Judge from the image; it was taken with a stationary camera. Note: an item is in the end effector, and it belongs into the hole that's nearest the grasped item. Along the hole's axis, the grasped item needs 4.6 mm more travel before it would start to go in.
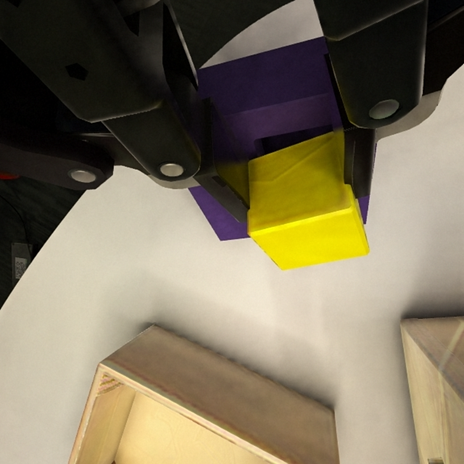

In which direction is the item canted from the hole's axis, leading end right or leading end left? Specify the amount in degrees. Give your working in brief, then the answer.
Leading end at [301, 171]
30 mm back along its center line: [310, 246]
If it were straight, that would be at [310, 245]
The difference has a component of 0.1 px right
At about 3.4 px/mm, that's 0.1 / 3.4 = 0.0 mm
Its back end leans asin(0.0 / 30) = 0° that way
=> 0 degrees

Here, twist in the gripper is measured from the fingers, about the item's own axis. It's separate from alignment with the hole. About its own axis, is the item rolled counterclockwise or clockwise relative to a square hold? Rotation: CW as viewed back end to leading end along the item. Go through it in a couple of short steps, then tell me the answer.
Across its leading end, its midline runs from [262, 183] to [346, 157]
Square in the fingers, that would run from [260, 180] to [346, 161]
So it's rolled about 7° counterclockwise
=> Counterclockwise

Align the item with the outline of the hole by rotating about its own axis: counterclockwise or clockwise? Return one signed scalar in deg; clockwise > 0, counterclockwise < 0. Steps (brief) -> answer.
Across its leading end, its midline runs from [262, 183] to [346, 157]
Matched to the hole, that would run from [259, 178] to [346, 164]
So it's rolled about 12° counterclockwise
=> 12

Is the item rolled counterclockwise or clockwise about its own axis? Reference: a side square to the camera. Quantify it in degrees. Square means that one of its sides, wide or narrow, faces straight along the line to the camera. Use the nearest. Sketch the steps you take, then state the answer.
Across its leading end, its midline runs from [262, 183] to [346, 157]
Square to the camera, that would run from [259, 178] to [346, 164]
So it's rolled about 13° counterclockwise
=> 13 degrees counterclockwise

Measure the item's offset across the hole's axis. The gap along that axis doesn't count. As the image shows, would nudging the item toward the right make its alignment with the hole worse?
No

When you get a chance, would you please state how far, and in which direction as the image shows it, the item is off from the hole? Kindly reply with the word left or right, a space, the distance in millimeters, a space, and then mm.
left 1.5 mm
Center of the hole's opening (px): [305, 162]
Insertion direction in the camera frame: [0.03, -0.85, 0.53]
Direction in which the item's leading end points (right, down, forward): [0.03, -0.85, 0.52]
